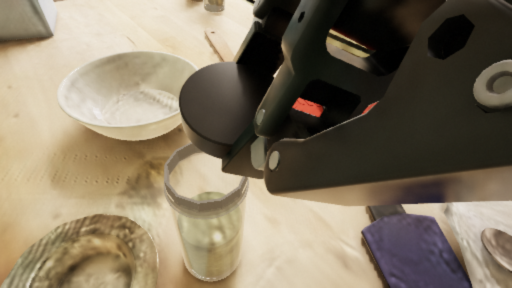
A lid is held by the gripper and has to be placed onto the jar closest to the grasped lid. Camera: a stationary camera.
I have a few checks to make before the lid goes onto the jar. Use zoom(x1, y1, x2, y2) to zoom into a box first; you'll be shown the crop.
zoom(110, 40, 340, 270)
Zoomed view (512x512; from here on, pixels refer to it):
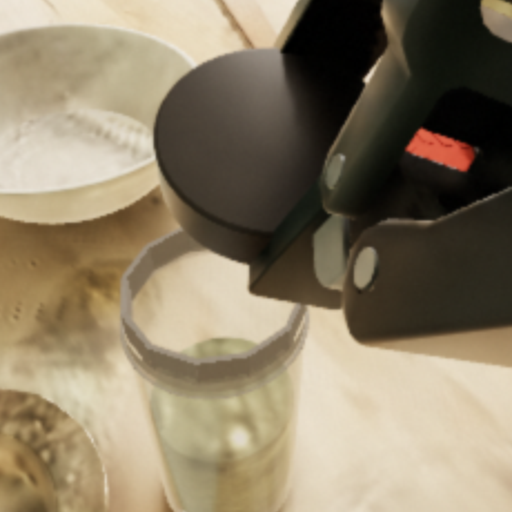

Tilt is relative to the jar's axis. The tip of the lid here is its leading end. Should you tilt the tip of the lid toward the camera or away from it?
toward

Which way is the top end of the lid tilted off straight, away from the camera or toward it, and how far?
Toward the camera, 13 degrees
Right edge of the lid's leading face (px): (386, 169)

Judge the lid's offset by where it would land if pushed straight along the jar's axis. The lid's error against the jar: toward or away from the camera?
Away

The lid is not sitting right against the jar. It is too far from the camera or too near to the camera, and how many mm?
Too far from the camera, by 9.6 mm.
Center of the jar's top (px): (214, 284)
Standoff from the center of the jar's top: 27.8 mm
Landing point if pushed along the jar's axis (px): (274, 253)

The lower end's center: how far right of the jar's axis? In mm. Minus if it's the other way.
+14.9

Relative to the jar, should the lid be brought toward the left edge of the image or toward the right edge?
It should be brought toward the left edge.
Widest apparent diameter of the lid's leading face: 229 px
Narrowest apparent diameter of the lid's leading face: 181 px
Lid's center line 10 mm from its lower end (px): (279, 139)
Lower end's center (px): (276, 168)
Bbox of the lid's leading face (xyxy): [159, 86, 387, 269]
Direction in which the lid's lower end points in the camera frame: [-0.12, 0.52, 0.84]
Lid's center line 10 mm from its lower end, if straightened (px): (277, 132)
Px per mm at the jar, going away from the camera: 3.2
